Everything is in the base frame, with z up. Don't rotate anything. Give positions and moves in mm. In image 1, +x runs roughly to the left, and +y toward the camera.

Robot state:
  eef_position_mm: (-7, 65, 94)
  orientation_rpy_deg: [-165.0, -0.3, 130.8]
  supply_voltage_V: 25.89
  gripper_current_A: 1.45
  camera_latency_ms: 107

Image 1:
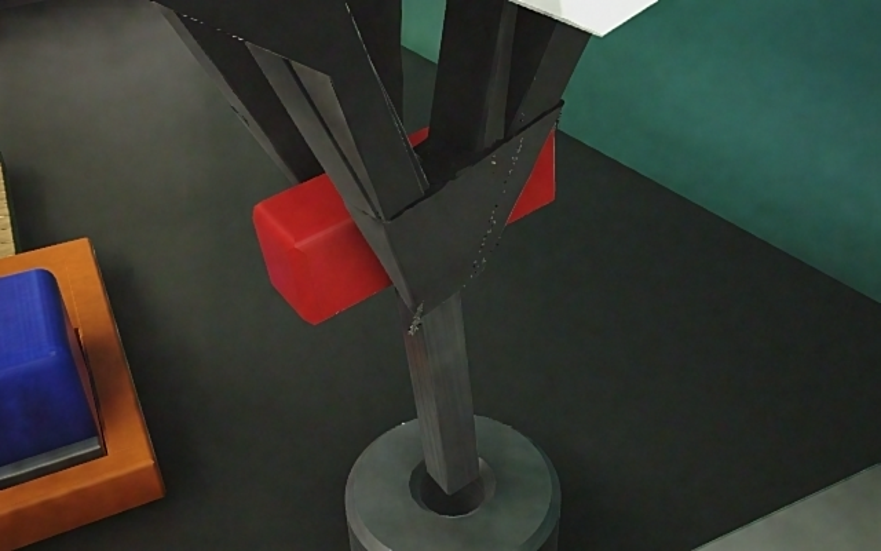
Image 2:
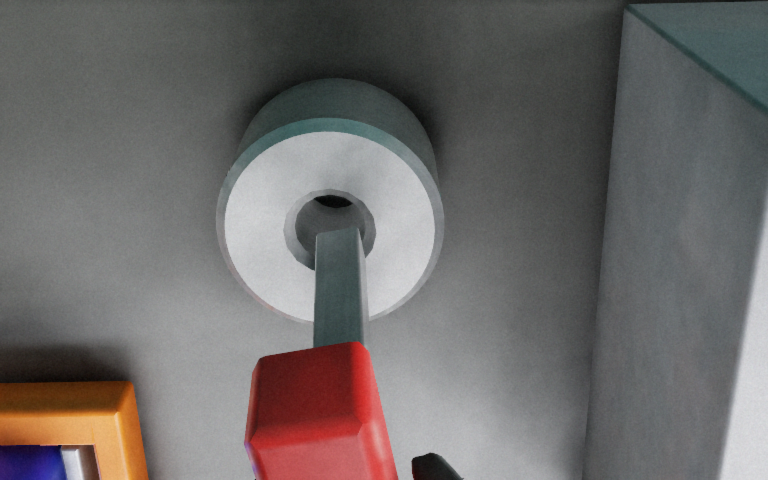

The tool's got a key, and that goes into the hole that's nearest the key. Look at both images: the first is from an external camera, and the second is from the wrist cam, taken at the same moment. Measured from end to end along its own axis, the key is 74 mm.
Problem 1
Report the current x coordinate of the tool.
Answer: -7 mm
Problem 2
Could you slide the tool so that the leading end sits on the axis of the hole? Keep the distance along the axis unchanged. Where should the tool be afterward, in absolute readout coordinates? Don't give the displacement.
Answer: (-6, 63, 94)
